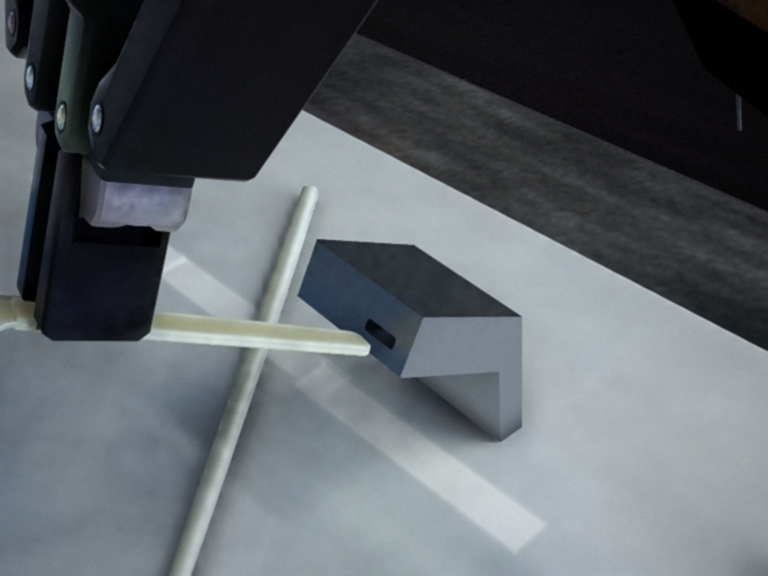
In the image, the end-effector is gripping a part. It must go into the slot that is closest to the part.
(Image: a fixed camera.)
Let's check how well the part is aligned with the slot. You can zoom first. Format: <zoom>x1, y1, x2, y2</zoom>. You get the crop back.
<zoom>250, 250, 430, 430</zoom>
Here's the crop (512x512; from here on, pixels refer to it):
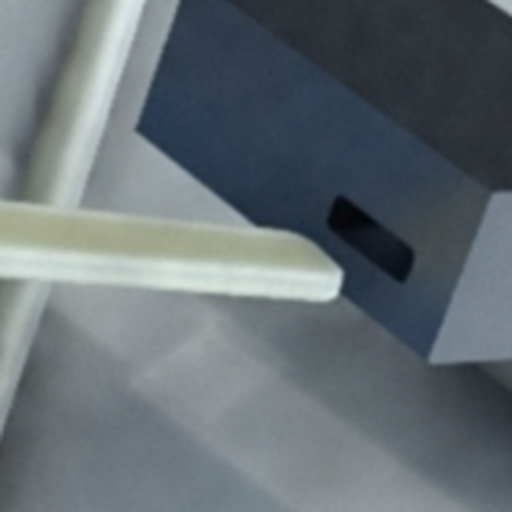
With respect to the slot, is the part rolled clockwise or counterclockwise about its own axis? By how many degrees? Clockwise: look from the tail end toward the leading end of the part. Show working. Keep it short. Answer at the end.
Across its leading end, its midline runs from (321, 280) to (330, 253)
Matched to the slot, that would run from (320, 280) to (330, 254)
So it's rolled about 2° counterclockwise
=> Counterclockwise, 2 deg
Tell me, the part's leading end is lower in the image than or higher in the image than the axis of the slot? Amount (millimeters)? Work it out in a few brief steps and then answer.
Leading end at (325, 267), slot at (370, 238)
Gap along the axis ≈ 4.1 mm
Pushed straight in, it lands at (360, 266)
Its miss has a component of 27.4 px down in the image
Scale that way ≈ 11.98 px/mm
Offset = 27.4 / 11.98 = 2.3 mm
=> Lower, 2.3 mm
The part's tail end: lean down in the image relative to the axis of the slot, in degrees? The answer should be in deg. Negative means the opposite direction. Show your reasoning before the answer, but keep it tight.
Leading end at (325, 267)
20 mm back along its center line: (116, 248)
If it were straight, that would be at (142, 273)
The difference has a component of 25.8 px up in the image
At about 12.72 px/mm, that's 25.8 / 12.72 = 2.0 mm
Its tail end leans asin(2.0 / 20) = 6° that way, so its leading end points down in the image
=> -6
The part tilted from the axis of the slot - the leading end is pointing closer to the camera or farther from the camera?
Closer
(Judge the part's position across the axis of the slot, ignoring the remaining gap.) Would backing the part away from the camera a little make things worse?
Yes
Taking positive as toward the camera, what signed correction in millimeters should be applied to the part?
+1.2 mm
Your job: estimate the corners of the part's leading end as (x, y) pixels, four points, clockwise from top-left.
(306, 231), (355, 277), (345, 304), (297, 257)
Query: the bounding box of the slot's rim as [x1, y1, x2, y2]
[327, 195, 414, 283]
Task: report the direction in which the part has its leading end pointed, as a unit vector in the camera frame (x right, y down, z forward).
[0.82, 0.10, 0.56]
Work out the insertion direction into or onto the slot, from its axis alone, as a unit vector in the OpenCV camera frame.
[0.70, 0.01, 0.71]
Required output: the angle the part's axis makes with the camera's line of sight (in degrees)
56 deg
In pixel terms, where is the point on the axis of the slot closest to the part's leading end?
(335, 239)
